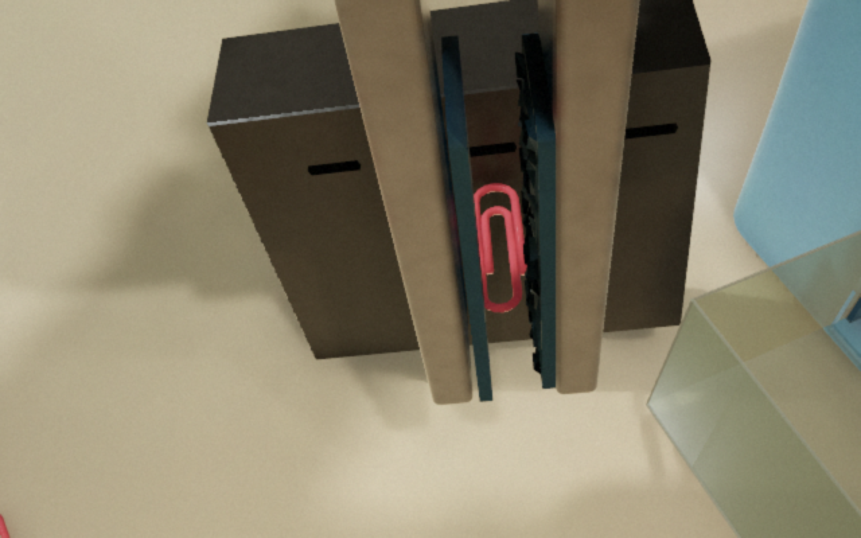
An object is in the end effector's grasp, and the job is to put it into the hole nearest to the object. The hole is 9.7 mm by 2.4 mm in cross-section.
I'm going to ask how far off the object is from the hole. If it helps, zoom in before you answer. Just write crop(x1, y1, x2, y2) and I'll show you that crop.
crop(360, 100, 620, 360)
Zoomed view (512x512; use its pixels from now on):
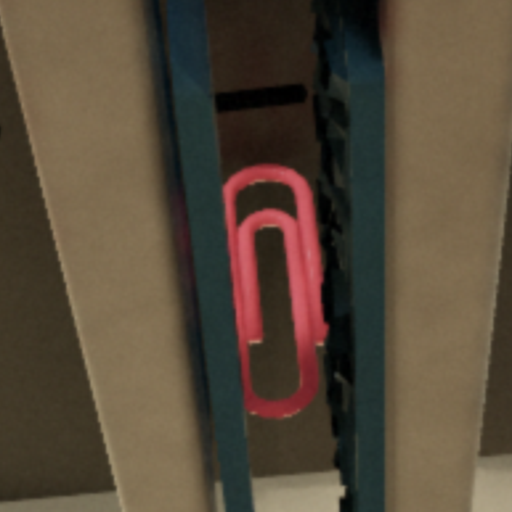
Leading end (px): [261, 166]
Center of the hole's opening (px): [253, 98]
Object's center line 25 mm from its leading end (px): [283, 373]
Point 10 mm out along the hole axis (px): [259, 182]

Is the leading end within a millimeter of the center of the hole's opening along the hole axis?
Yes
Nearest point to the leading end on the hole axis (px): [253, 104]
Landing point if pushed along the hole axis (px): [261, 161]

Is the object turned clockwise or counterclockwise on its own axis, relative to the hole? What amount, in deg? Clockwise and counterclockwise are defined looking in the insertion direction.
Clockwise, 0.8 degrees

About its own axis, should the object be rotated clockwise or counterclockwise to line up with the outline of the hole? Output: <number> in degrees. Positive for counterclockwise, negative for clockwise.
0.8

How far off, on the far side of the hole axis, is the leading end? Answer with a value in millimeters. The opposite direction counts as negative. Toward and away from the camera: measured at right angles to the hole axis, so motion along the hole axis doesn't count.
8.1

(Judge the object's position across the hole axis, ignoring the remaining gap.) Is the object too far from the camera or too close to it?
Too far from the camera, by 8.1 mm.

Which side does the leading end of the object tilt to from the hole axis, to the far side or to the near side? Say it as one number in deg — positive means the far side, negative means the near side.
4.2

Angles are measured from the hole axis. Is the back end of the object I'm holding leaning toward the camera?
Yes.
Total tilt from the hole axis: 4.3 degrees
